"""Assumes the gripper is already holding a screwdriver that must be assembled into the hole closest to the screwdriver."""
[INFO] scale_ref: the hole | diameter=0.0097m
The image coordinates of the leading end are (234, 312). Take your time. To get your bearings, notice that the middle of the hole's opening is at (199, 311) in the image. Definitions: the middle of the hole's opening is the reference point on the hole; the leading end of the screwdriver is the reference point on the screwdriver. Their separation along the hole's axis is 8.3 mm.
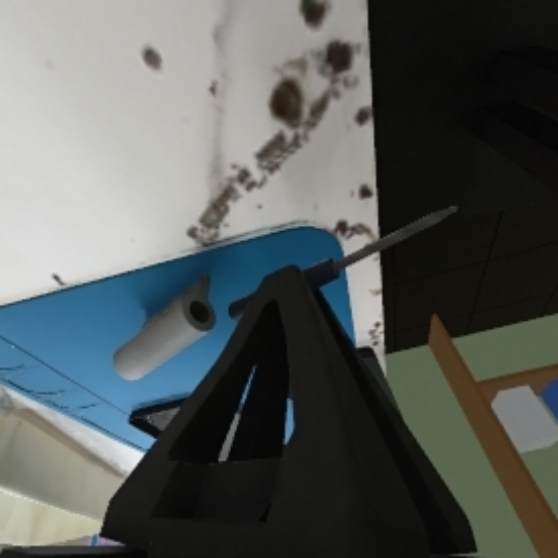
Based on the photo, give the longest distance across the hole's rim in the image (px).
25

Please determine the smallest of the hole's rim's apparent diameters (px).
17

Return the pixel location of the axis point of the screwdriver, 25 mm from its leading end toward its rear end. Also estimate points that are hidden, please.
(283, 290)

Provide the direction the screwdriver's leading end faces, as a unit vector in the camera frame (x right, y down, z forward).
[-0.79, 0.40, 0.46]

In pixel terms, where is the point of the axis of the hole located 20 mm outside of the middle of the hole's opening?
(234, 286)

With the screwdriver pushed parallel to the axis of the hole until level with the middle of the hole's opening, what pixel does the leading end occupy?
(220, 322)

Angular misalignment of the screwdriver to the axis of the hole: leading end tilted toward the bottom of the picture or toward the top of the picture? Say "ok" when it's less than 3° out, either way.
up

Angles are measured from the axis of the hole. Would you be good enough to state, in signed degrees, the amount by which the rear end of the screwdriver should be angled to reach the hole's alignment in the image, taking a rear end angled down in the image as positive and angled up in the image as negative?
-8°

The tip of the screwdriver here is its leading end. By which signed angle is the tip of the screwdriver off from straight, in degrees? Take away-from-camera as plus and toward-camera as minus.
+5°

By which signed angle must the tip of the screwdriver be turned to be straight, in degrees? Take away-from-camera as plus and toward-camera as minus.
-5°

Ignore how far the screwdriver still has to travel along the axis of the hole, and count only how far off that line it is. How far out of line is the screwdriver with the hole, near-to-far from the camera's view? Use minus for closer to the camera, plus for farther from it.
+6.6 mm

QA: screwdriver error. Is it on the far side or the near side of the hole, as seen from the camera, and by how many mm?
Far side, 6.6 mm

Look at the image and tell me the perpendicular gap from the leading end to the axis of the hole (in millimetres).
10.5
